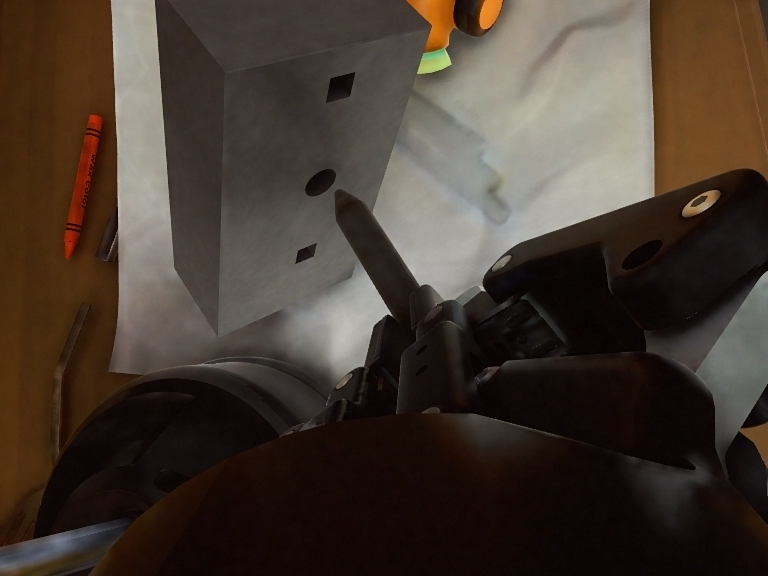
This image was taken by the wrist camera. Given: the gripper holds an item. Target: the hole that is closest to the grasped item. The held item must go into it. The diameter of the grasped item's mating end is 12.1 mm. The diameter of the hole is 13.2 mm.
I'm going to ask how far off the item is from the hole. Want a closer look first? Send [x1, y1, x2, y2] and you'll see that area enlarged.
[280, 130, 440, 290]
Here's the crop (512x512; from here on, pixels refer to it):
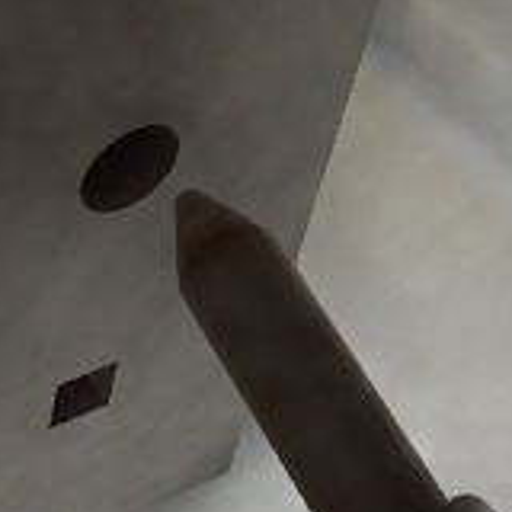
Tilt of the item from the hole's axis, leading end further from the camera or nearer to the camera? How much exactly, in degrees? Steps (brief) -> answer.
If it were straight, the item would be seen about 59° from end-on
It's seen about 46° from end-on
Its rear end leans 59 - 46 = 13° nearer to the camera, so its leading end points further from the camera
So: 13 deg further
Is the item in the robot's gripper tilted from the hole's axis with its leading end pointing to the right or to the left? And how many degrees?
5 deg right
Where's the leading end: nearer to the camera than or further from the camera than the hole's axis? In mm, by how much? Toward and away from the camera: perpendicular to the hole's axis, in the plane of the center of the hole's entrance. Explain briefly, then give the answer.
Leading end at (185, 197), hole at (130, 169)
Gap along the axis ≈ 8.5 mm
Pushed straight in, it lands at (144, 146)
Its miss has a component of 8.5 px nearer to the camera
Scale that way ≈ 4.78 px/mm
Offset = 8.5 / 4.78 = 1.8 mm
So: 1.8 mm nearer
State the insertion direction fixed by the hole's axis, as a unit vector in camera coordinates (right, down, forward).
[-0.58, -0.73, 0.36]
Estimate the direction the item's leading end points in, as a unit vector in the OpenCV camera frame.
[-0.43, -0.71, 0.56]
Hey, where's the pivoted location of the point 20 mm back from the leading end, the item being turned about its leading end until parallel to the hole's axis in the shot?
(287, 323)
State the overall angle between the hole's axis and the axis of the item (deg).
14
